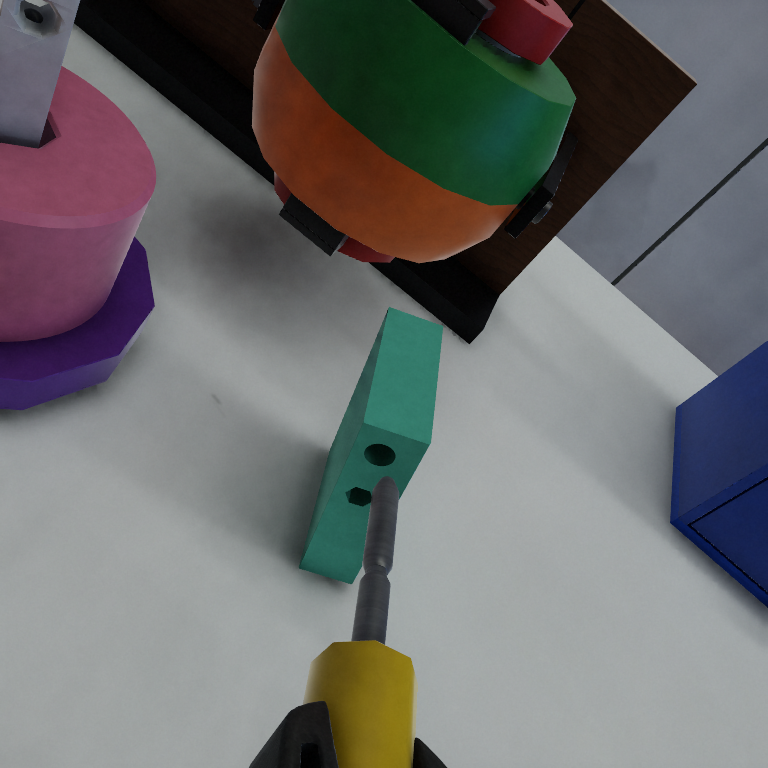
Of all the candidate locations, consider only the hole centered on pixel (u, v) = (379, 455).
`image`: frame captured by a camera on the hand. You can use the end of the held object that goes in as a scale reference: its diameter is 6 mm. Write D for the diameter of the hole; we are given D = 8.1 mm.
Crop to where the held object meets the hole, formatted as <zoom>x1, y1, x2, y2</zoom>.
<zoom>240, 340, 550, 650</zoom>
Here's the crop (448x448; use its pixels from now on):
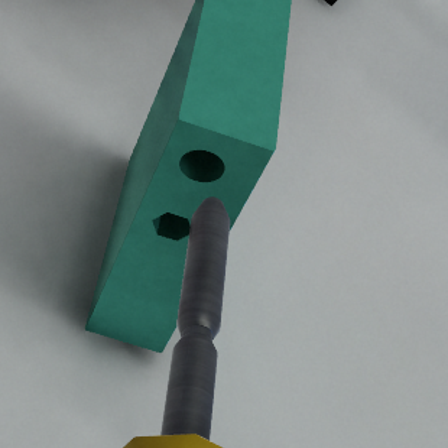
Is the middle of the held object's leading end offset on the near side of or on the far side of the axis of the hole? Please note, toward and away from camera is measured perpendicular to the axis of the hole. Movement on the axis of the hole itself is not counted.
near side
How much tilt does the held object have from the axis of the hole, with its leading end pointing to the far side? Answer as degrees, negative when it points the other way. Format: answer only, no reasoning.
6.4
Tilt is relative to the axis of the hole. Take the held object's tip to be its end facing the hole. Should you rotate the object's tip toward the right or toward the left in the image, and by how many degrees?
Toward the right, 1.7°
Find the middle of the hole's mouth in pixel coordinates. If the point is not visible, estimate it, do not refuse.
(202, 166)
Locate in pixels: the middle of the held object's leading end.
(212, 203)
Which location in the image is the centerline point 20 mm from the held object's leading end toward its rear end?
(201, 300)
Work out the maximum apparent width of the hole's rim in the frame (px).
46
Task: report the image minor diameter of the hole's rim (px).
32
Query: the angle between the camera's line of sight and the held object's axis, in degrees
42.1
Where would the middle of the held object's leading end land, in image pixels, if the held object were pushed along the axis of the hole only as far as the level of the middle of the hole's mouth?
(224, 130)
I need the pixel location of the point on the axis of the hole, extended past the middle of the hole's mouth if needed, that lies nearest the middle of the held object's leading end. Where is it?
(188, 239)
